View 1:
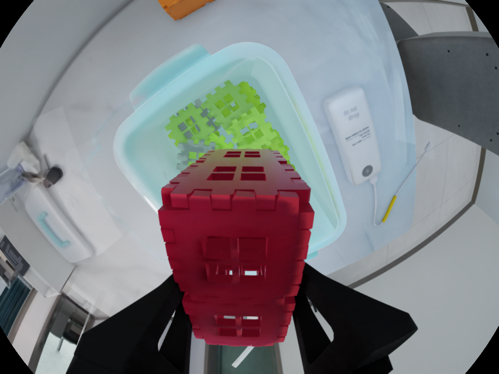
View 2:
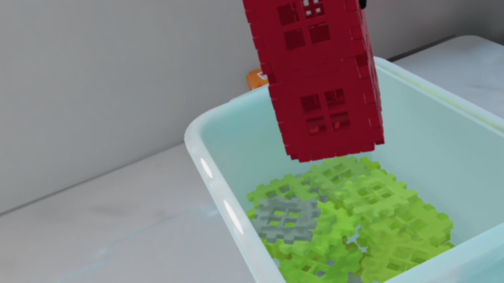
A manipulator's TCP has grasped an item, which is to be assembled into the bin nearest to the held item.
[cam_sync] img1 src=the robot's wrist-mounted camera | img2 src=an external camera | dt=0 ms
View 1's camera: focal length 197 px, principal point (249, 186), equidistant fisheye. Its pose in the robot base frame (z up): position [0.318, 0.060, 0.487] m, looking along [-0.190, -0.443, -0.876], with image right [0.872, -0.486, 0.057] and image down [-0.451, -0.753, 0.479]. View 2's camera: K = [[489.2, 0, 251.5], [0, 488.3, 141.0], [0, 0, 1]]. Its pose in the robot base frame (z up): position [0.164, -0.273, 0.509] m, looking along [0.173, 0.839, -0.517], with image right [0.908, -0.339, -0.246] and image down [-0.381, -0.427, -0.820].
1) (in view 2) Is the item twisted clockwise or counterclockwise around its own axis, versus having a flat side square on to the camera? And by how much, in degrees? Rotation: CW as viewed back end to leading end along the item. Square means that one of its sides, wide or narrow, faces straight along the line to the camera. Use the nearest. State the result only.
clockwise, 7 degrees
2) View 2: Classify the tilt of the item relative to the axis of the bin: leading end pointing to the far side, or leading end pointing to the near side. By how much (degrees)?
near side, 10 degrees
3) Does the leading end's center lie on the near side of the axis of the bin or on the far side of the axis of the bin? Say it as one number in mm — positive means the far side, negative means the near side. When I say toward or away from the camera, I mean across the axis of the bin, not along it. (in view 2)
0
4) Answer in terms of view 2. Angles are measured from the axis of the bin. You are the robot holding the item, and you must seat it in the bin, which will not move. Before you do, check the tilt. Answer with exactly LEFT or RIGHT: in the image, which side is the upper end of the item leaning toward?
LEFT
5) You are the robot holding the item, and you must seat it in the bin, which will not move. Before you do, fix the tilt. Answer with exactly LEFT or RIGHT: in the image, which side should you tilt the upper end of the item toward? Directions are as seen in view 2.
RIGHT
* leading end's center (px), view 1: (244, 206)
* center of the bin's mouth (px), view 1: (241, 196)
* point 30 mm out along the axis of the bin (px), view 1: (242, 215)
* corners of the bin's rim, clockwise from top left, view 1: (111, 146), (260, 42), (343, 232), (232, 280)
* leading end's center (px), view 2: (339, 122)
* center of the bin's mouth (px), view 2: (341, 143)
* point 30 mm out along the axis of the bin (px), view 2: (334, 104)
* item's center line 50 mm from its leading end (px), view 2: (322, 46)
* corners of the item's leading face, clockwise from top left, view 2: (307, 102), (379, 87), (385, 149), (289, 165)
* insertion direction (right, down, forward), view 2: [0.25, 0.82, 0.52]
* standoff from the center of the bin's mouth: 16 mm
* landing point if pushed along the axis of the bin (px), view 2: (343, 143)
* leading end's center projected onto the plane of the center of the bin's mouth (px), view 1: (243, 196)
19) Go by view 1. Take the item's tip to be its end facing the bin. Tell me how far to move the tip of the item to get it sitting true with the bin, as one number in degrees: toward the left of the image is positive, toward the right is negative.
3°
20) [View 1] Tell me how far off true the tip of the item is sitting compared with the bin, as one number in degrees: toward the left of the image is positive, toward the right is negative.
-3°
